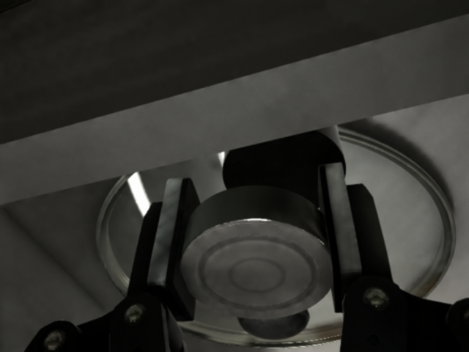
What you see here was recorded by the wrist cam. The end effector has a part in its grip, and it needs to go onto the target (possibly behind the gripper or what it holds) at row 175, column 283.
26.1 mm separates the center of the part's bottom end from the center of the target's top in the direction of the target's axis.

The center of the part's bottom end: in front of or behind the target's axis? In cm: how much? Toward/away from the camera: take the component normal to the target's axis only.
0.0 cm
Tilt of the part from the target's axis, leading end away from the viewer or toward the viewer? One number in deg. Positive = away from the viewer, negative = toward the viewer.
+2
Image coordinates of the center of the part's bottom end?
x=257, y=238
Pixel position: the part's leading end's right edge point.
x=329, y=238
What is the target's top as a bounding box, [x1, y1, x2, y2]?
[222, 124, 346, 217]
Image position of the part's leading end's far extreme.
x=260, y=282
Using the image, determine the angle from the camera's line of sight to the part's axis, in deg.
48°
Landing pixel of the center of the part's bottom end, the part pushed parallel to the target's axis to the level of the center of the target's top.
x=257, y=176
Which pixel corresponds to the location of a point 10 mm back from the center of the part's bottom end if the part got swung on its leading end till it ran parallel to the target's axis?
x=257, y=268
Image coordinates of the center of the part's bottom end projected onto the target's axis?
x=287, y=237
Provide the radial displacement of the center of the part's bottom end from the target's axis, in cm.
0.8 cm
